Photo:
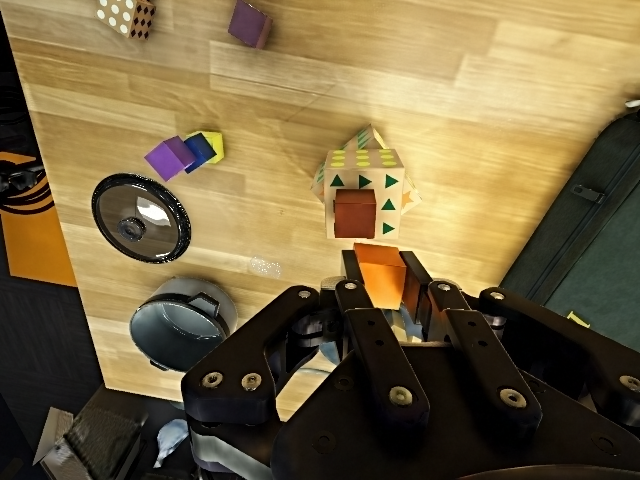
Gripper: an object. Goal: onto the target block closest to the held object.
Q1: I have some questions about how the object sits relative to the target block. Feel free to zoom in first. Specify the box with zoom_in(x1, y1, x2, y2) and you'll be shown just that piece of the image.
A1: zoom_in(300, 160, 470, 330)
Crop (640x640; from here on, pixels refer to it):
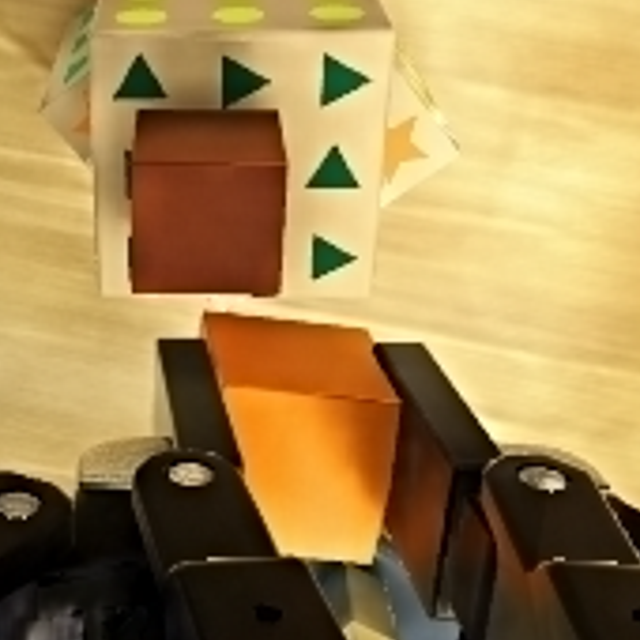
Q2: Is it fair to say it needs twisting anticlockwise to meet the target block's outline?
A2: Yes
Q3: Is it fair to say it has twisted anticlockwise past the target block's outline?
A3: No
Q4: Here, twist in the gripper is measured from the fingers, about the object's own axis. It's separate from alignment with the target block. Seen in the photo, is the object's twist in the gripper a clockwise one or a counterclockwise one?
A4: It's a clockwise twist.
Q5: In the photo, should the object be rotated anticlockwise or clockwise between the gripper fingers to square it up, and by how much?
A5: It should be rotated 6° anticlockwise between the fingers.
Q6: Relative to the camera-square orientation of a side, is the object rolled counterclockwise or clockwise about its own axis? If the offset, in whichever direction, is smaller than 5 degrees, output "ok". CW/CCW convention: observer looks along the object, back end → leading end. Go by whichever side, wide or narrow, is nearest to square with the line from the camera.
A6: clockwise
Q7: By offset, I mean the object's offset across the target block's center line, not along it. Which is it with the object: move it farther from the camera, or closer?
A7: Move it closer to the camera, 16.3 mm.
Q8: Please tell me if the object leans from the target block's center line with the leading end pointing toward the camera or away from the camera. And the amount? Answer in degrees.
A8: 7 degrees away
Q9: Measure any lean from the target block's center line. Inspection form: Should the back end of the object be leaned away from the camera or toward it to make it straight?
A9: The back end should be leaned 7° away from the camera.
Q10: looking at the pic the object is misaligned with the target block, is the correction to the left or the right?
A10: to the left
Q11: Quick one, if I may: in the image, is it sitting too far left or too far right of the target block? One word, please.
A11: right
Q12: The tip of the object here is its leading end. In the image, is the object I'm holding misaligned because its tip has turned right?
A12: No
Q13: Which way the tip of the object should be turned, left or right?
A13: It should be turned to the right.
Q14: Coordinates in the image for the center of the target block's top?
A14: (207, 231)
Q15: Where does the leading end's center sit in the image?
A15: (269, 393)
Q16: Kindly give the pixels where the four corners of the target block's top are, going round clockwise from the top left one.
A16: (129, 161), (289, 162), (281, 297), (130, 295)
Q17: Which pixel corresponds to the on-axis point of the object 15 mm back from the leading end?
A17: (286, 440)
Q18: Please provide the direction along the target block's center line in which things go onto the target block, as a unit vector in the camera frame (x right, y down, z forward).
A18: [0.09, -0.49, 0.87]
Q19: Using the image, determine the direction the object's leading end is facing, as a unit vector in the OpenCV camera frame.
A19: [-0.01, -0.38, 0.93]
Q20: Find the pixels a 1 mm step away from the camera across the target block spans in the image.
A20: 5.4
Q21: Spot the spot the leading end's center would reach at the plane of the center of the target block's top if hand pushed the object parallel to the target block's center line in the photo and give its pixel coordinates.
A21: (262, 313)
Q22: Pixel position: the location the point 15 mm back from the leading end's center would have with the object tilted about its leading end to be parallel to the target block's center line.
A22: (275, 451)
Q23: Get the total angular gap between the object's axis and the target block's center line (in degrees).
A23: 9
